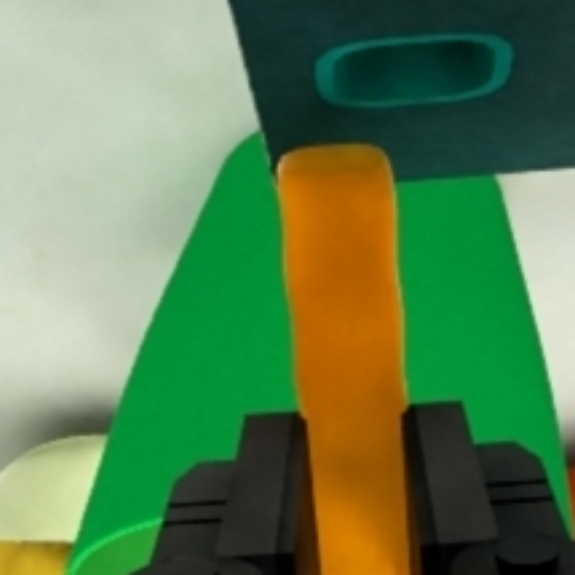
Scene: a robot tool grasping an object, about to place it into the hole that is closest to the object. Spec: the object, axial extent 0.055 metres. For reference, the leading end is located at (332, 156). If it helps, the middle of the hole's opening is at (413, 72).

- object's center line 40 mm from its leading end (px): (360, 506)
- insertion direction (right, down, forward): [-0.07, -0.96, 0.28]
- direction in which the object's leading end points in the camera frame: [-0.07, -0.91, -0.40]
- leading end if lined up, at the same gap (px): (419, 134)
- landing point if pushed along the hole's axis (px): (327, 96)

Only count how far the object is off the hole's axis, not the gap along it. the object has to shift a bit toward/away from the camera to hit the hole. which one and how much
toward, 4 mm

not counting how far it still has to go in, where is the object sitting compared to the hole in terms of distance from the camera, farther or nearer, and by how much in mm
farther, 4 mm

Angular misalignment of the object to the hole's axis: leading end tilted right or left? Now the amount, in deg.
right, 1°

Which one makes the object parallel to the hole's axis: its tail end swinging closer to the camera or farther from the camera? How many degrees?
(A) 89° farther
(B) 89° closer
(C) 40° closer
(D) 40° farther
C

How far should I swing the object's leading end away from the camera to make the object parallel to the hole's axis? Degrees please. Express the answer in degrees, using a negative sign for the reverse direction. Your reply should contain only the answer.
40
